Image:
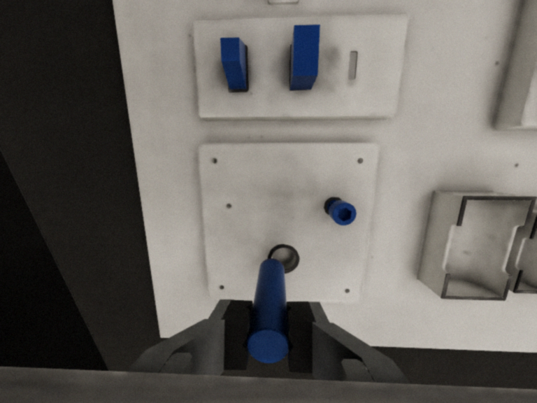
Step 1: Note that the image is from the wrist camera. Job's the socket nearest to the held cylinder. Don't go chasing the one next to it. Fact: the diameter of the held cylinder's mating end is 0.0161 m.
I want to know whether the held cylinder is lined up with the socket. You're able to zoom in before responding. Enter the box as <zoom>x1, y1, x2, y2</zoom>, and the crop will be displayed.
<zoom>170, 230, 340, 400</zoom>
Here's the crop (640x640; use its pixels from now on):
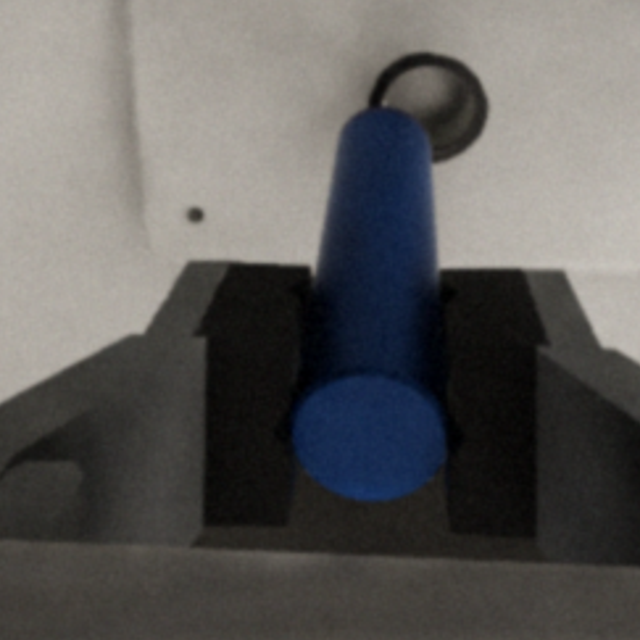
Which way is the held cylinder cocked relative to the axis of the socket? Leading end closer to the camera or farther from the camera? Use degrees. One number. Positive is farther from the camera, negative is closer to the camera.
0
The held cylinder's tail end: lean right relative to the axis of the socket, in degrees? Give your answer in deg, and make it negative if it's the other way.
0
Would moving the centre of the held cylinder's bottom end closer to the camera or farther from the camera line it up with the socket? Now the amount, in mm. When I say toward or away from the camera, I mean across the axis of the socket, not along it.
1.6 mm closer
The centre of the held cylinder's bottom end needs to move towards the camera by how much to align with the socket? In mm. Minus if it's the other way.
1.6
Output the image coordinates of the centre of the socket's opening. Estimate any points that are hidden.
[428, 109]
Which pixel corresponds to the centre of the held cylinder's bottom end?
[383, 147]
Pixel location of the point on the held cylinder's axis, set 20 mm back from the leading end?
[379, 227]
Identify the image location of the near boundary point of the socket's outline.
[427, 65]
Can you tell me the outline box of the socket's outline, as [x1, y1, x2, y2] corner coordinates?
[382, 66, 474, 151]
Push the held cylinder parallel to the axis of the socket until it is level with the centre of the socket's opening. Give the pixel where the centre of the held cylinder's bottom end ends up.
[385, 117]
